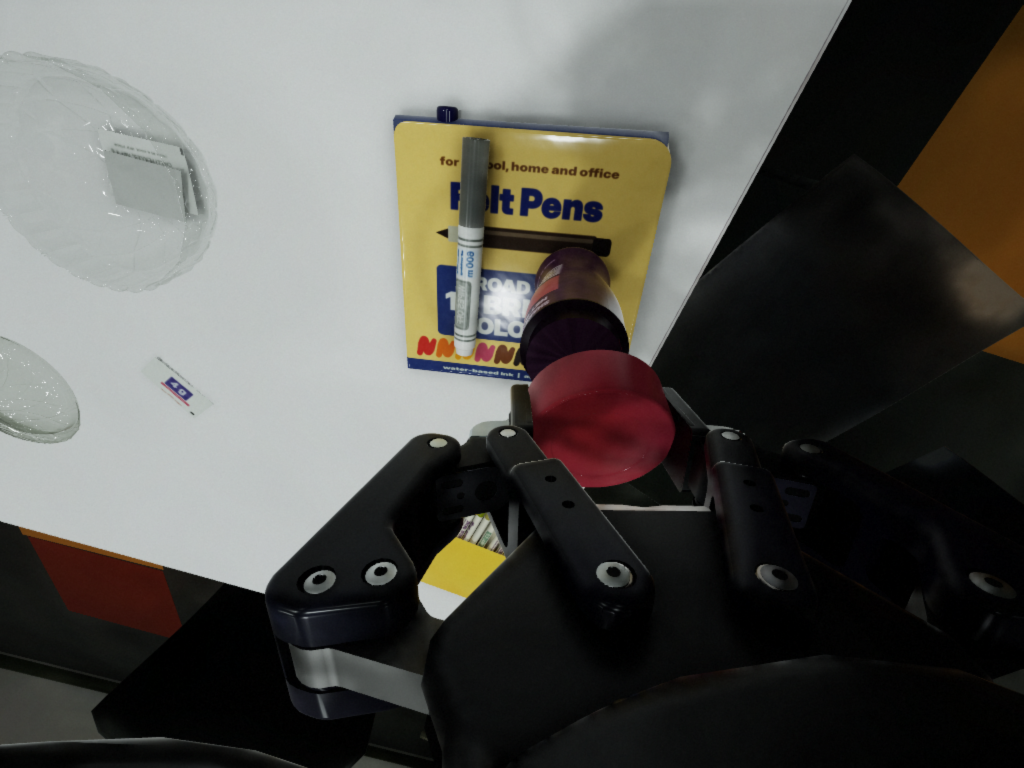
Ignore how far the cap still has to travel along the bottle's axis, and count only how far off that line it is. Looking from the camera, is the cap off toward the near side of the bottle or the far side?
Near side

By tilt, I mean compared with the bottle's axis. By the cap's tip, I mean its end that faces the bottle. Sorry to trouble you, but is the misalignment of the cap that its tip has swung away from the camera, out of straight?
No

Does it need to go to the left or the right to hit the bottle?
left

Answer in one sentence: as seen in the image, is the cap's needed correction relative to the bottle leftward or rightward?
Its needed correction is leftward.

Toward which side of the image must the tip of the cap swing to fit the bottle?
Right

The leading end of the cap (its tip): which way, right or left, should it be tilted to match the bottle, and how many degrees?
Right, 3.8°

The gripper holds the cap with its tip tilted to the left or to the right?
The tip is tilted to the left.
